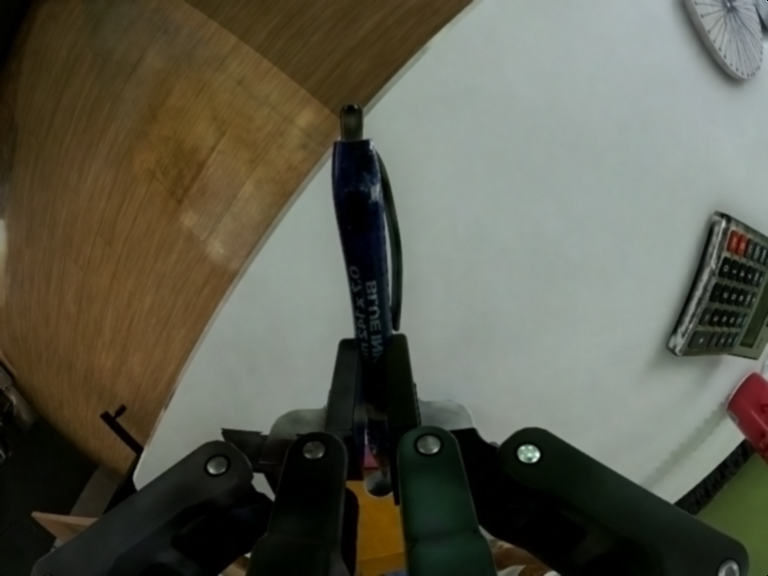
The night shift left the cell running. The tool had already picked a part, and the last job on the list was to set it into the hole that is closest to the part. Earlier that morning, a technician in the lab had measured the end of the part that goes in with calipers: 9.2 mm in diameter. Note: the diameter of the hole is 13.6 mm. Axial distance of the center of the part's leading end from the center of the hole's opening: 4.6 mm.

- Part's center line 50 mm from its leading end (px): [379, 409]
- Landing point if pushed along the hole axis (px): [386, 481]
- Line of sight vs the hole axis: 31 deg

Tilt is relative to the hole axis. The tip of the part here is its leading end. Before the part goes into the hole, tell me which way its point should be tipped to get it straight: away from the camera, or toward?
Toward
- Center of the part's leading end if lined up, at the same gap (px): [379, 479]

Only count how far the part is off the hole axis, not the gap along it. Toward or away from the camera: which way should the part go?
Toward the camera

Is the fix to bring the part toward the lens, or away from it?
Toward the lens, 1 mm.
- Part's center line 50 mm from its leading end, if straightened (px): [379, 401]
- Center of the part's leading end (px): [386, 476]
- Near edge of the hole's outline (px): [381, 496]
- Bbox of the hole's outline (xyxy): [365, 472, 394, 496]

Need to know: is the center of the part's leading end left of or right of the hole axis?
Right
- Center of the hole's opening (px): [380, 484]
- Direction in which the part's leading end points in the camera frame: [0.05, 0.87, 0.49]
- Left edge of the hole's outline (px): [365, 485]
